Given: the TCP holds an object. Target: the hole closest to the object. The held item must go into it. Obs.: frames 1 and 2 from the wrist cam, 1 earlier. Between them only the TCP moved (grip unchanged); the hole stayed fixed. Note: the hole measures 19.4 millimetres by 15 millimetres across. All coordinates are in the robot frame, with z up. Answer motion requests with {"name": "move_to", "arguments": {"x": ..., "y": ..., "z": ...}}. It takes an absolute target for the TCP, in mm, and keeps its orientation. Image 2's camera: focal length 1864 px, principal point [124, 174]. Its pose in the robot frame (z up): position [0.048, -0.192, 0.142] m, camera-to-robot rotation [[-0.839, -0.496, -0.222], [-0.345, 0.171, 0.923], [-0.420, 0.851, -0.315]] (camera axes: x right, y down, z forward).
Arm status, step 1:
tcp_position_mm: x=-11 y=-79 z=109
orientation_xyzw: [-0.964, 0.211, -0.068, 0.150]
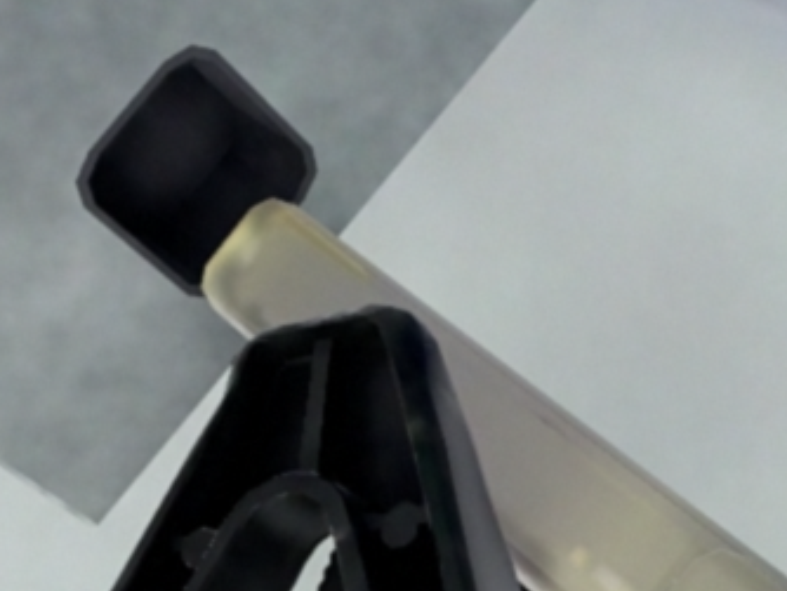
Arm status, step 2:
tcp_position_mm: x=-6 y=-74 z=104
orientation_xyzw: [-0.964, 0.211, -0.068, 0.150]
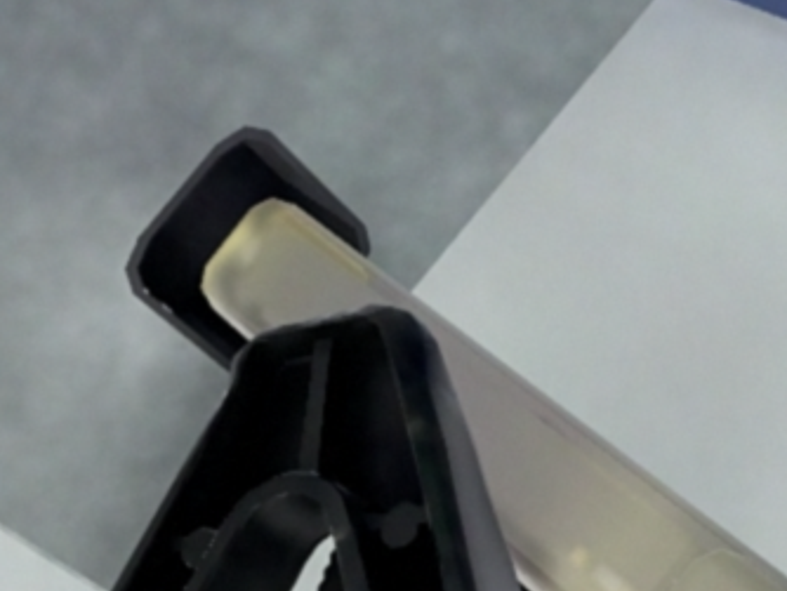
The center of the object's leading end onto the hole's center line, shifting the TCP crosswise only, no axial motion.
{"name": "move_to", "arguments": {"x": -6, "y": -74, "z": 104}}
